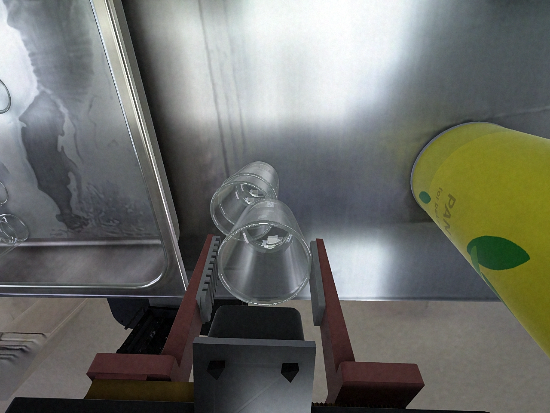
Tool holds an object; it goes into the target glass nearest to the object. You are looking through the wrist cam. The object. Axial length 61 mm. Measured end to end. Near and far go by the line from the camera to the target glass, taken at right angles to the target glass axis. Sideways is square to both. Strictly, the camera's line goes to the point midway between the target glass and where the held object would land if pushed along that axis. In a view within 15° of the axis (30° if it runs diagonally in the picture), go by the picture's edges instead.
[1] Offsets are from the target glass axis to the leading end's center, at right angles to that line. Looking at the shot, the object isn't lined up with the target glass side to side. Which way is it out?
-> Right
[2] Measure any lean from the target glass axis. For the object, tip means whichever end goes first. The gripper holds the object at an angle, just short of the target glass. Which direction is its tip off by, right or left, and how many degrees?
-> Left, 4.2 degrees
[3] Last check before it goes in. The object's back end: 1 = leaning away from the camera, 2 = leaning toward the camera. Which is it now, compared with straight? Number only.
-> 2
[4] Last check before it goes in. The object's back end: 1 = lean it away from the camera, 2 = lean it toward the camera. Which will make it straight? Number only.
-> 1
